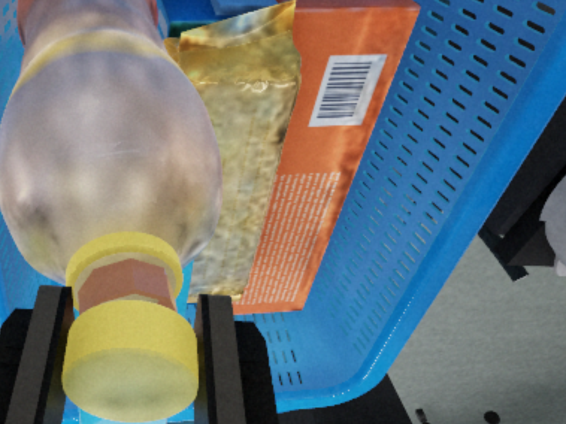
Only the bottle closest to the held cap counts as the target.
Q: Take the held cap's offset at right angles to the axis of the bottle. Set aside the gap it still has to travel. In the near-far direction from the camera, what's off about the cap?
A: It's too near the camera.

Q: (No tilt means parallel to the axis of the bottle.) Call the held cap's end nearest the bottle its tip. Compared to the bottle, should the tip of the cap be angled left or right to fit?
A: Left.

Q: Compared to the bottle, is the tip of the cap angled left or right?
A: Right.
